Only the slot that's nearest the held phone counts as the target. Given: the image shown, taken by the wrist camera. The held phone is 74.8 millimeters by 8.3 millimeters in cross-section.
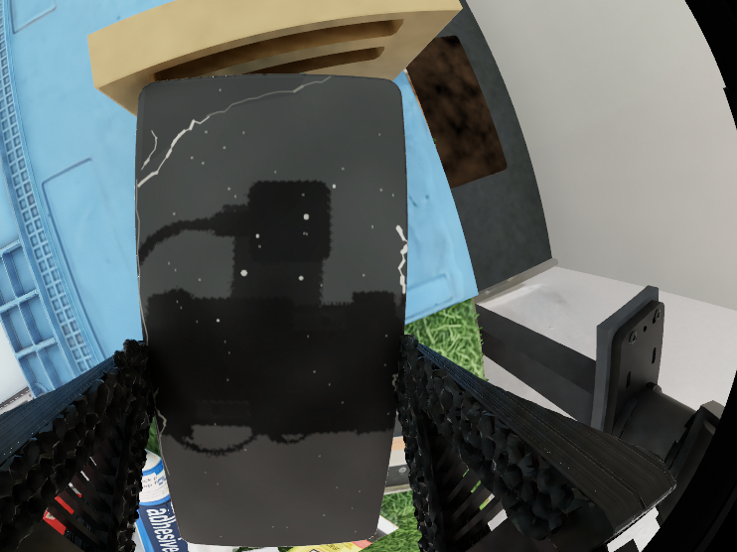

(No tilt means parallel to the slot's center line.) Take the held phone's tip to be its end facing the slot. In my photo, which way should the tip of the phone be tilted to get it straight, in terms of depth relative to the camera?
Toward the camera
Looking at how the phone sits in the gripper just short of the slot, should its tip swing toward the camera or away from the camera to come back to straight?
Its tip should swing 3° toward the camera.
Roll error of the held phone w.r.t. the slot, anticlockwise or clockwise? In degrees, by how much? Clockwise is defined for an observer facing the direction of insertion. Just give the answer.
0°
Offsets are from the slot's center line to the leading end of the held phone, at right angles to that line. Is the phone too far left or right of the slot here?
left
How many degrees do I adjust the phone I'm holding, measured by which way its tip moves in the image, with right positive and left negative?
-14°
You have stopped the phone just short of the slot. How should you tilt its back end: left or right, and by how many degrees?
Right, 14°
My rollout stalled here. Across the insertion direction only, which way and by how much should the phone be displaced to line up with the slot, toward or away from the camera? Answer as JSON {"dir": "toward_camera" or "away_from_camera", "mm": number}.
{"dir": "away_from_camera", "mm": 3.0}
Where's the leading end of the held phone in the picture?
(269, 77)
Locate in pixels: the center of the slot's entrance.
(280, 45)
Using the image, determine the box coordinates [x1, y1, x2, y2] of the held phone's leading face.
[146, 71, 390, 89]
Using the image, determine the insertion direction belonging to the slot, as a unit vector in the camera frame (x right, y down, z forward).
[-0.27, -0.96, -0.12]
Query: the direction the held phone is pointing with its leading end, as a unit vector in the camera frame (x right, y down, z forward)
[-0.01, -1.00, -0.10]
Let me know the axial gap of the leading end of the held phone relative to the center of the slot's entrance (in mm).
10.4 mm
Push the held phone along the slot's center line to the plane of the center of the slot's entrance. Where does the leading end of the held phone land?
(260, 47)
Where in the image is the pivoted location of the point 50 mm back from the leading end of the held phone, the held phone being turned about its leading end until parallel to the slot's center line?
(318, 248)
